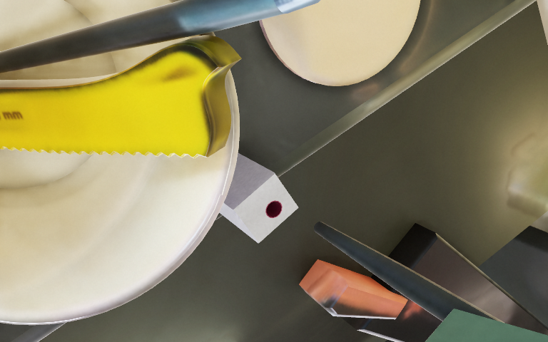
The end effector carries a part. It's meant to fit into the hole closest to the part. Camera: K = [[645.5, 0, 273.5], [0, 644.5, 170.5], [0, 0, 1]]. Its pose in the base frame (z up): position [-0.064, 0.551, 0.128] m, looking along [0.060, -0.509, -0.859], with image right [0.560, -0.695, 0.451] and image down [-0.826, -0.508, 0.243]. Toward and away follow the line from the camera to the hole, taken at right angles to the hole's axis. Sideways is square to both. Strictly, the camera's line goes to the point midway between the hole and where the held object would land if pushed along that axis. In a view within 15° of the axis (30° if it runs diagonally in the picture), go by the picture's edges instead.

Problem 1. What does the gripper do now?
Tilt the part's rear end 3.7° farther from the camera, pivoting on its leading end. Move the part 3 mm down in the image and 3 mm closer to the camera. Then slide it straight in.
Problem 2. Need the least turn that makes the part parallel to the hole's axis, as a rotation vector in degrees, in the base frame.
[4, 0, 0]
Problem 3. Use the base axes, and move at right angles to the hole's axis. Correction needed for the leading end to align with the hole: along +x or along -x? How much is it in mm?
-x, 3 mm
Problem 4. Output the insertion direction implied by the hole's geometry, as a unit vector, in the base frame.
[0.00, 0.00, -1.00]
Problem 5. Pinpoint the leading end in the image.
x=317, y=226
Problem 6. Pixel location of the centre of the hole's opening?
x=273, y=209
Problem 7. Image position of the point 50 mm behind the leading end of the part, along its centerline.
x=407, y=281
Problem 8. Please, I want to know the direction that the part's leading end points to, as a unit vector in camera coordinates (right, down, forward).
[-0.40, -0.21, 0.89]
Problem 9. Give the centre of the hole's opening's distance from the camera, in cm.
23.1 cm
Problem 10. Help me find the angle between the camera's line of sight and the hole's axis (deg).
32.6°
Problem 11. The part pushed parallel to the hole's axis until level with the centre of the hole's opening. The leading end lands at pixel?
x=284, y=205
